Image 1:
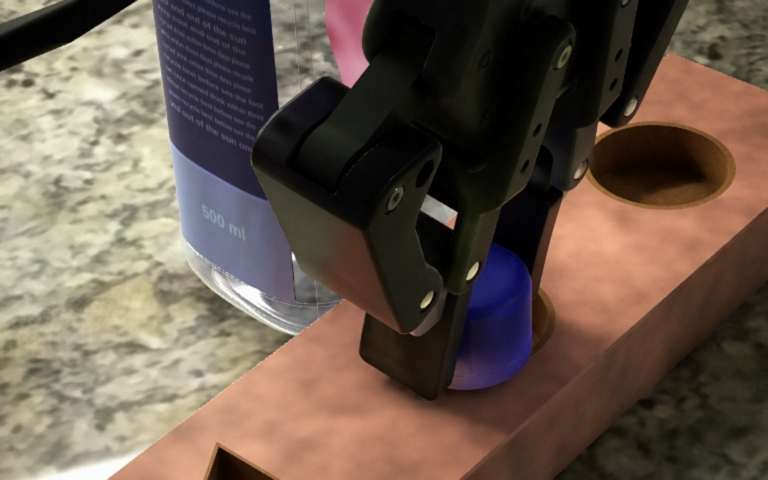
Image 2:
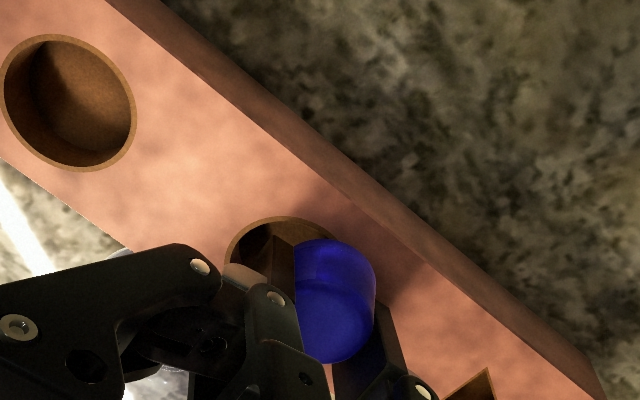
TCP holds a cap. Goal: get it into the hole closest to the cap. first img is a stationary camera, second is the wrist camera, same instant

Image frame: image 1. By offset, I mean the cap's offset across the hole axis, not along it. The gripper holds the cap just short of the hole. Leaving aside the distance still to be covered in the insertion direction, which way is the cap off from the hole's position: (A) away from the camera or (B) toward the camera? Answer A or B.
B
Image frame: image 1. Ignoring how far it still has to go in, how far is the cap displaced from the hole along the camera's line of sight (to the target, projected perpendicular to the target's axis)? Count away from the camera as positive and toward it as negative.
-11.7 mm
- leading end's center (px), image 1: (464, 346)
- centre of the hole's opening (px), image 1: (471, 316)
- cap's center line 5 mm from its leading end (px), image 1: (464, 329)
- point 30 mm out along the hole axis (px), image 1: (472, 213)
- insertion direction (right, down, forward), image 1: [0.02, 0.79, 0.61]
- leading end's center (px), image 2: (325, 281)
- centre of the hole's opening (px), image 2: (287, 273)
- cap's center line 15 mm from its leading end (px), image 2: (320, 312)
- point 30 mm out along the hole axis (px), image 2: (270, 336)
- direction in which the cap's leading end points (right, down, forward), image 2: [0.10, -0.45, 0.89]
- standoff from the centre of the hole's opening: 0.6 mm
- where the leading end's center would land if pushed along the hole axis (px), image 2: (325, 280)
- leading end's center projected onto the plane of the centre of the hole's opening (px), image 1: (464, 348)
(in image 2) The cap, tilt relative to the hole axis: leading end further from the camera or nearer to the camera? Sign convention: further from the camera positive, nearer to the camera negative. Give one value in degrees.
-0.7
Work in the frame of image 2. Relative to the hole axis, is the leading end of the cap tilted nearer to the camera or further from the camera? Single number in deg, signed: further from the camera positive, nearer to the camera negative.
-0.7
